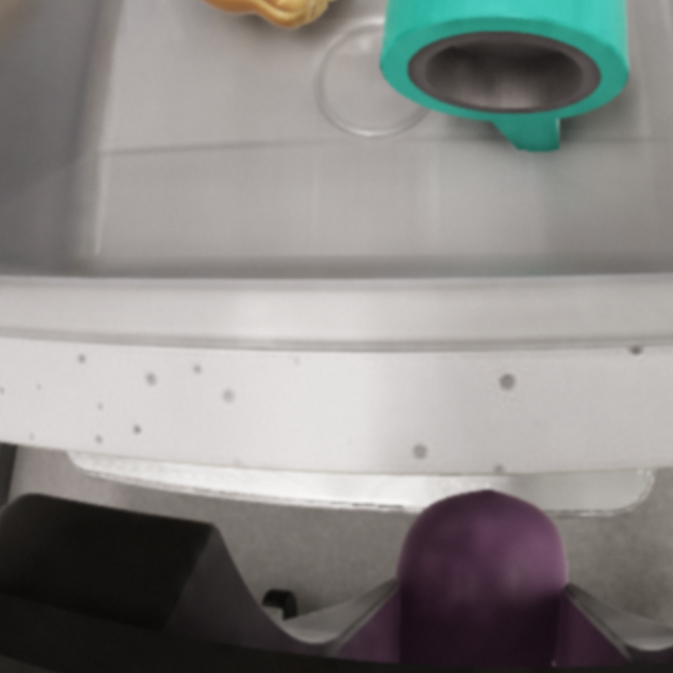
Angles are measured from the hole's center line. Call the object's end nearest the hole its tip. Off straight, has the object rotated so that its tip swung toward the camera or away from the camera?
Away from the camera
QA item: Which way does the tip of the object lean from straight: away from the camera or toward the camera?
The tip leans 2° away from the camera.
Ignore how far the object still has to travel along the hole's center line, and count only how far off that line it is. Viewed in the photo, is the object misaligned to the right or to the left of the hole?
Right
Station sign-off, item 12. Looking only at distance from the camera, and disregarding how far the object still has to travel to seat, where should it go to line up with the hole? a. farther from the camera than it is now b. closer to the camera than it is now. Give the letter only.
a
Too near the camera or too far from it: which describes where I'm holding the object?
Too near the camera.
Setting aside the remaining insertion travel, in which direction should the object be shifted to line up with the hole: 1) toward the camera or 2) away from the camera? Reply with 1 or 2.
2
